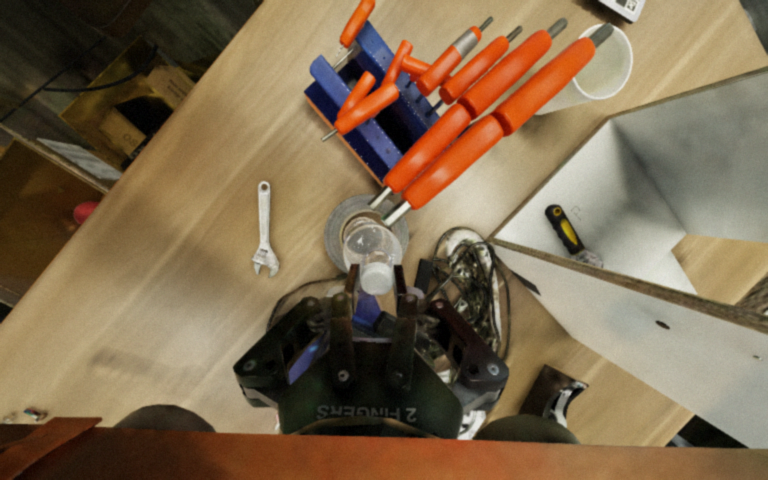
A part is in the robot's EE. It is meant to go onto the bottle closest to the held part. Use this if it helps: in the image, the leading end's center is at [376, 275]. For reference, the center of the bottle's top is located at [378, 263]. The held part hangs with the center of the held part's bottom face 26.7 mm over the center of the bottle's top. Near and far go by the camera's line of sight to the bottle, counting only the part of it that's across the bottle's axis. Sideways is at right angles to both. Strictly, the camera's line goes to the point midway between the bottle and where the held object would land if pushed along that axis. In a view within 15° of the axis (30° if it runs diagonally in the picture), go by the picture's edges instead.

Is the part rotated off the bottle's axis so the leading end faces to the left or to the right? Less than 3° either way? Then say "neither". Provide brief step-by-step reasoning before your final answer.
Leading end at [376, 275]
10 mm back along its center line: [376, 283]
If it were straight, that would be at [378, 278]
The difference has a component of 3.4 px to the left
At about 1.28 px/mm, that's 3.4 / 1.28 = 2.7 mm
Its rear end leans asin(2.7 / 10) = 16° that way, so its leading end points to the right
Final answer: right
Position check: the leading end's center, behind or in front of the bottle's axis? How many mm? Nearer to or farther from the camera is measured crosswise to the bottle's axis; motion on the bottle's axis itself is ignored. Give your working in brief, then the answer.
Leading end at [376, 275], bottle at [378, 263]
Gap along the axis ≈ 26.7 mm
Pushed straight on, it lands at [373, 266]
Its miss has a component of 0.4 px away from the viewer
Scale that way ≈ 1.05 px/mm
Offset = 0.4 / 1.05 = 0.4 mm
Final answer: behind, 0.4 mm
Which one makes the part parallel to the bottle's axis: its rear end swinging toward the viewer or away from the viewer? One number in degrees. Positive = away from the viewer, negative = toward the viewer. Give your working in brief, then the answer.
Leading end at [376, 275]
10 mm back along its center line: [376, 283]
If it were straight, that would be at [378, 278]
The difference has a component of 4.0 px away from the viewer
At about 1.21 px/mm, that's 4.0 / 1.21 = 3.3 mm
Its rear end leans asin(3.3 / 10) = 19° that way, so its leading end points toward the viewer
Final answer: -19
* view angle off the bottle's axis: 16°
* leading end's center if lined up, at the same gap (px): [382, 272]
